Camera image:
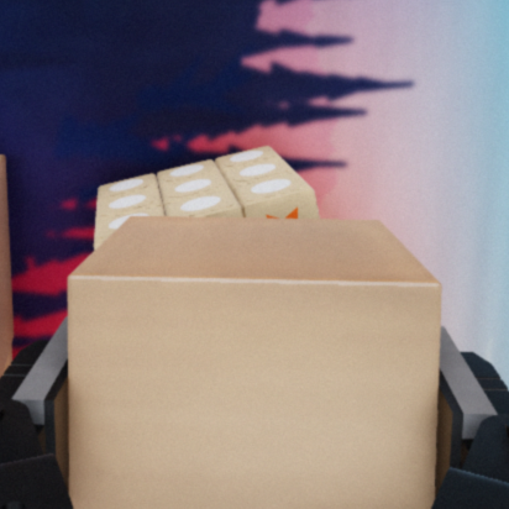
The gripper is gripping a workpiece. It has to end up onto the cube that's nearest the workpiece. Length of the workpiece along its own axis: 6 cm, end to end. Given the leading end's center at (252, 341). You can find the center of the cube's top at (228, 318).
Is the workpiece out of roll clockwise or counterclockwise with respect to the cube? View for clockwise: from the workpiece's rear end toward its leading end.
clockwise
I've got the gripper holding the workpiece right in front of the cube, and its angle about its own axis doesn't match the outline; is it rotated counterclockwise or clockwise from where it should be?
It's rotated 13° clockwise from where it should be.
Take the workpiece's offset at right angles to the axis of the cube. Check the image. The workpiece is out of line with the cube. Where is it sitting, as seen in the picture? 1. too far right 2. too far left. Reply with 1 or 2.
1
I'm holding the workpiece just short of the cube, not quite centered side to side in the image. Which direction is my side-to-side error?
Rightward.
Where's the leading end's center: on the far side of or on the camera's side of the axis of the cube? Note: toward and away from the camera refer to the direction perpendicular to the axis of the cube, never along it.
far side
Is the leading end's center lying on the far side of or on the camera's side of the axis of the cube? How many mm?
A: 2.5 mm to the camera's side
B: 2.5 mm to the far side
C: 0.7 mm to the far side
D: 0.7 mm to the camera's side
B
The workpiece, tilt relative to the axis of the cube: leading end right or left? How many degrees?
right, 7 degrees
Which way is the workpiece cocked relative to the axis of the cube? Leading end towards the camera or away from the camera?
away
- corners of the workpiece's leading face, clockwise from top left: (128, 215), (381, 219), (375, 465), (128, 457)
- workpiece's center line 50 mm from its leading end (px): (250, 433)
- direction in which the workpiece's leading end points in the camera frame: [0.05, -0.08, 1.00]
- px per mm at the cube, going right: 4.0
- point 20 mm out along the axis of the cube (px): (241, 355)
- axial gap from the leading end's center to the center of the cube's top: 10.8 mm
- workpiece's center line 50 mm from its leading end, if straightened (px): (303, 466)
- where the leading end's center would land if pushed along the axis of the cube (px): (245, 322)
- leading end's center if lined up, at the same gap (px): (235, 337)
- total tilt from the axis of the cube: 13 degrees
